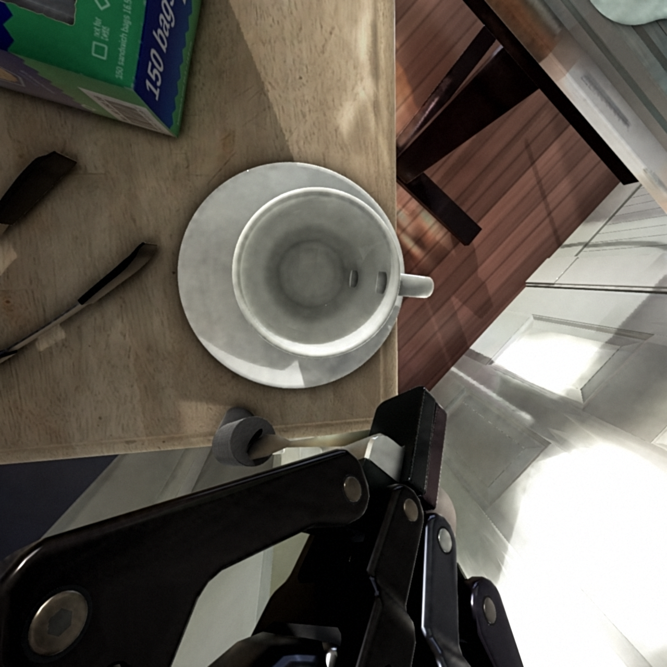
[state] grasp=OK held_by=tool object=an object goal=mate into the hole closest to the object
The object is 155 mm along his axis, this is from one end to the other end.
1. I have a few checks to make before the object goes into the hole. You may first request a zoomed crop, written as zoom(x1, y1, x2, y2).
zoom(200, 410, 300, 510)
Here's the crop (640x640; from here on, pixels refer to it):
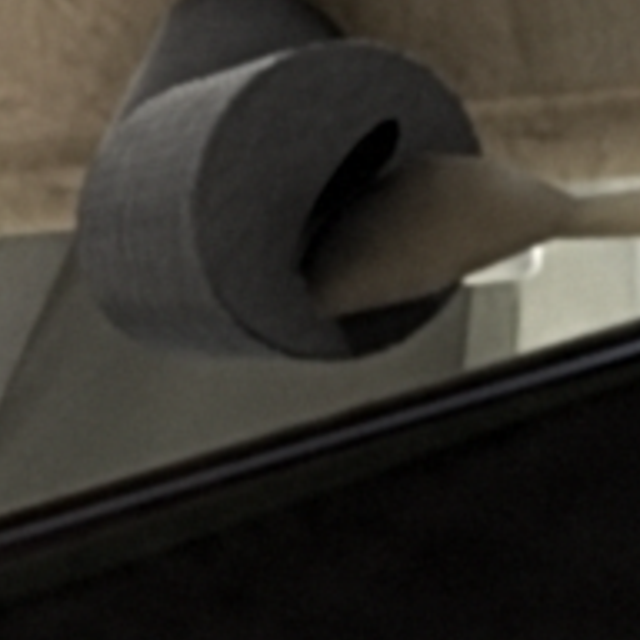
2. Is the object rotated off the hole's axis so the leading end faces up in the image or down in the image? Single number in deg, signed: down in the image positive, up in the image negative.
0
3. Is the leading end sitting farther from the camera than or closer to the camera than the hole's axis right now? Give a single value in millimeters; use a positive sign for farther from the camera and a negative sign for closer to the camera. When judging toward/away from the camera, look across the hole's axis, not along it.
-4
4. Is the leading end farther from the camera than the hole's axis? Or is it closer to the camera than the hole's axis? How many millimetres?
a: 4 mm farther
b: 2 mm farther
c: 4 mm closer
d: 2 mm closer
c
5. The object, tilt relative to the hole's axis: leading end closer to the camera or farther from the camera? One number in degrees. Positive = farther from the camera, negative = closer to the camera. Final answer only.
0
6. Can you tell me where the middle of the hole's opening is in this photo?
(346, 196)
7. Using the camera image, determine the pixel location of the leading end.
(319, 238)
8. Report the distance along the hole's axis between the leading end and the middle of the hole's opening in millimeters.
3 mm
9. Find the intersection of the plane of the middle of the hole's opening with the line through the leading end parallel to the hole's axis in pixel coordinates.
(308, 240)
